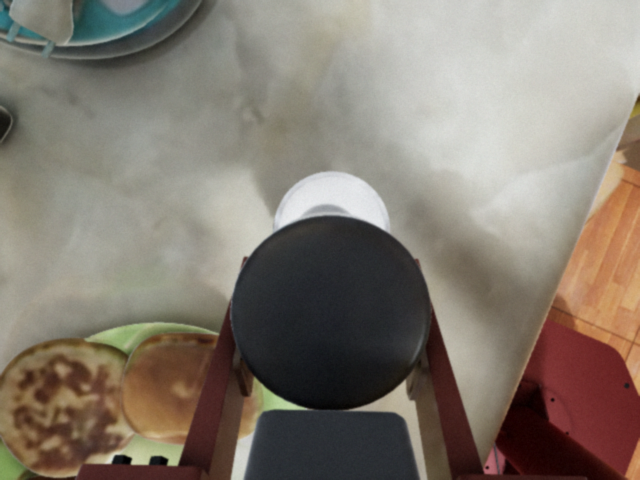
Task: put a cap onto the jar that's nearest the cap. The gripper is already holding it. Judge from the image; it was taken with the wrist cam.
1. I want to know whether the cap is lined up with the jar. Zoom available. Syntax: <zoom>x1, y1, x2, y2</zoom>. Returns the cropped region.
<zoom>160, 90, 540, 470</zoom>
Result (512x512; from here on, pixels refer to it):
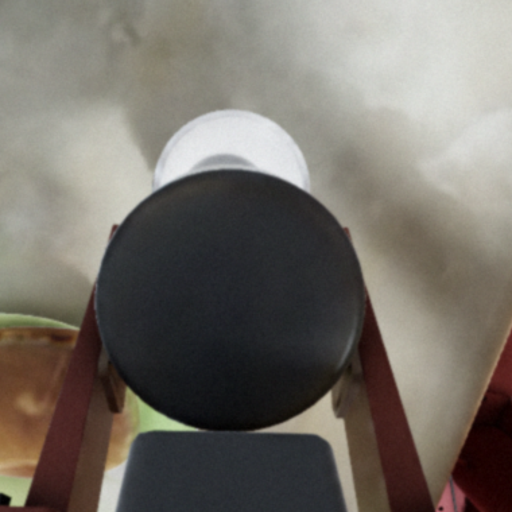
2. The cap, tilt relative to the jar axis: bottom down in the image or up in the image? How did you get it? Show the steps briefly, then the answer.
Bottom at (228, 274)
20 mm back along its center line: (229, 302)
If it were straight, that would be at (232, 286)
The difference has a component of 16.1 px down in the image
At about 5.38 px/mm, that's 16.1 / 5.38 = 3.0 mm
Its back end leans asin(3.0 / 20) = 9° that way, so its bottom points up in the image
Answer: up
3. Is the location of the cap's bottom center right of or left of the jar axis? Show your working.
Bottom at (228, 274), jar at (231, 187)
Gap along the axis ≈ 18.3 mm
Pushed straight on, it lands at (226, 267)
Its miss has a component of 5.7 px left
Scale that way ≈ 3.78 px/mm
Offset = 5.7 / 3.78 = 1.5 mm
Answer: left
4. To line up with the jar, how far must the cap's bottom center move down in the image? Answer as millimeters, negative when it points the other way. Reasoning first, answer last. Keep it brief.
Bottom at (228, 274), jar at (231, 187)
Gap along the axis ≈ 18.3 mm
Pushed straight on, it lands at (226, 267)
Its miss has a component of 79.8 px down in the image
Scale that way ≈ 3.79 px/mm
Offset = 79.8 / 3.79 = 21.1 mm
Answer: -21.1
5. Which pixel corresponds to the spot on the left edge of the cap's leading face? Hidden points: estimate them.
(118, 274)
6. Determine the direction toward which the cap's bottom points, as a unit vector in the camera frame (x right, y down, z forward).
[0.01, -0.12, 0.99]
